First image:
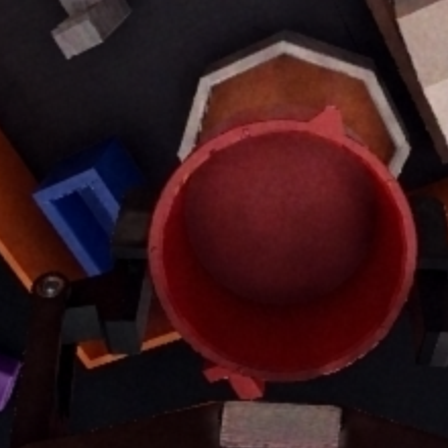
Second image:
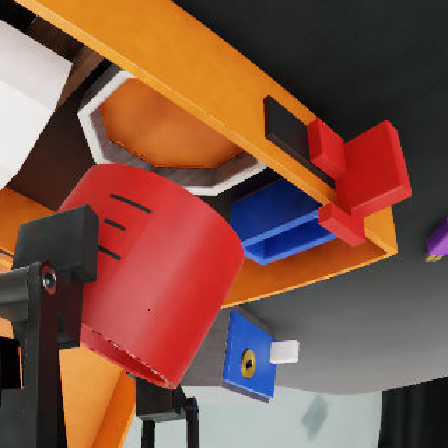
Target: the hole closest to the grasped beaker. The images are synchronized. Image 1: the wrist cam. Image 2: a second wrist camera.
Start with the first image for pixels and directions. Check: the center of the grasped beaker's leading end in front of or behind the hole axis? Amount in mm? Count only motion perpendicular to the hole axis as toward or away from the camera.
in front, 1 mm
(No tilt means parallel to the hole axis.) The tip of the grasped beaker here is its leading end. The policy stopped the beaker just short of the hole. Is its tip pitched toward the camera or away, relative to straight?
Its tip is pitched away from the camera.
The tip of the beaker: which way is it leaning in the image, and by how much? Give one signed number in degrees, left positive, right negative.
3°
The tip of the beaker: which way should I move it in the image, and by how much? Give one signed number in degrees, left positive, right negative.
-3°
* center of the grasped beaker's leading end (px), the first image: (280, 208)
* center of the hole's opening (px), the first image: (291, 153)
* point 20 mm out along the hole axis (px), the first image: (285, 186)
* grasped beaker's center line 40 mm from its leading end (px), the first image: (282, 250)
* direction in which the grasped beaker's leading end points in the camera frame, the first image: [0.01, -0.10, 0.99]
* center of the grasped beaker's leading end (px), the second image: (161, 223)
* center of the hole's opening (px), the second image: (175, 142)
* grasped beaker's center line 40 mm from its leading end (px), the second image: (90, 334)
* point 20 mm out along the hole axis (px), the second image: (168, 189)
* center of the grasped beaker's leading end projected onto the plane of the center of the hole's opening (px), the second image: (174, 142)
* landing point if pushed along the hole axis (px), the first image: (291, 151)
